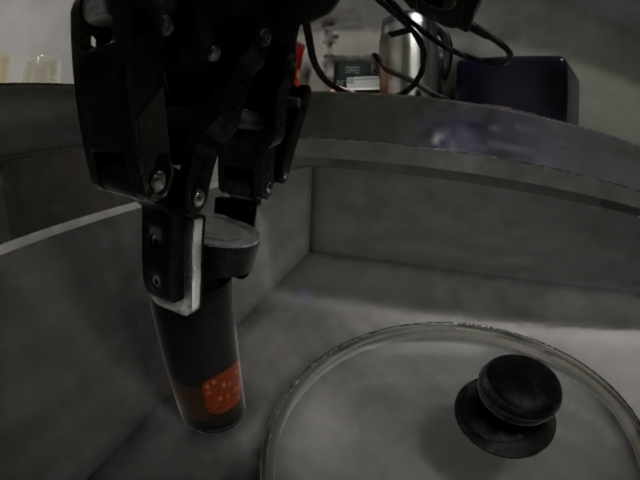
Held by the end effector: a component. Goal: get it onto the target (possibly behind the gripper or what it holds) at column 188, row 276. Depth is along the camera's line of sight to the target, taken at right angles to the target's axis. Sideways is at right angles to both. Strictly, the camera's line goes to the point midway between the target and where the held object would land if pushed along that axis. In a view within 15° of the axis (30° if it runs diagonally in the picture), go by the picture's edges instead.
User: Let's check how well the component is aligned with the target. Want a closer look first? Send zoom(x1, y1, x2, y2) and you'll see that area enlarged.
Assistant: zoom(60, 180, 310, 430)
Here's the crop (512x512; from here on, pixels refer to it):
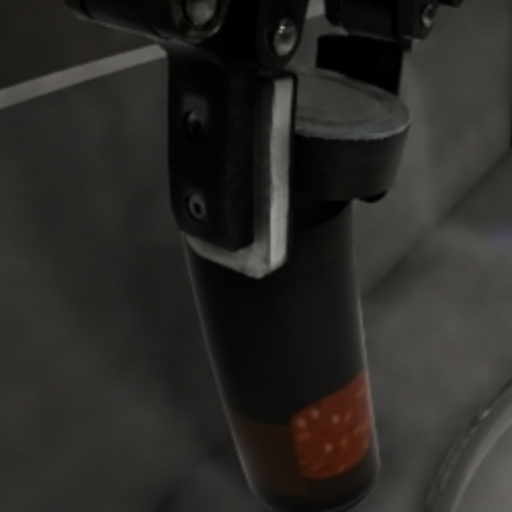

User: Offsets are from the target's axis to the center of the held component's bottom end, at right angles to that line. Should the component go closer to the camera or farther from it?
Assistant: Farther

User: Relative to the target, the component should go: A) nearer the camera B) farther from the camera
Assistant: B

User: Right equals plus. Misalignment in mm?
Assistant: 9.6 mm

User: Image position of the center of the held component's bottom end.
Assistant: [303, 153]

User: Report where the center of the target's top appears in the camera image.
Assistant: [263, 197]

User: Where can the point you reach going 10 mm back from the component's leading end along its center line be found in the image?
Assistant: [311, 108]

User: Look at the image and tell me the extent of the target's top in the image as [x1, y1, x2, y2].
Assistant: [177, 164, 350, 239]

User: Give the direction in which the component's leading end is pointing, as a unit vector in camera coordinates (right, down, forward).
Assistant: [-0.27, 0.92, 0.27]

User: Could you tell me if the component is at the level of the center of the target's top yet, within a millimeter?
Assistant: No

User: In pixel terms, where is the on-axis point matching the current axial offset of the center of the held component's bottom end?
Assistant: [257, 143]

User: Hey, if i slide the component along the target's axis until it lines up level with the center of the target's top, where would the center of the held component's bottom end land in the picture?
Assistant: [308, 209]

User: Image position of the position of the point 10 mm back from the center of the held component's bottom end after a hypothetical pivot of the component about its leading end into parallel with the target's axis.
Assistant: [300, 106]

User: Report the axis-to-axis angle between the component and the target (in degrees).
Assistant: 13
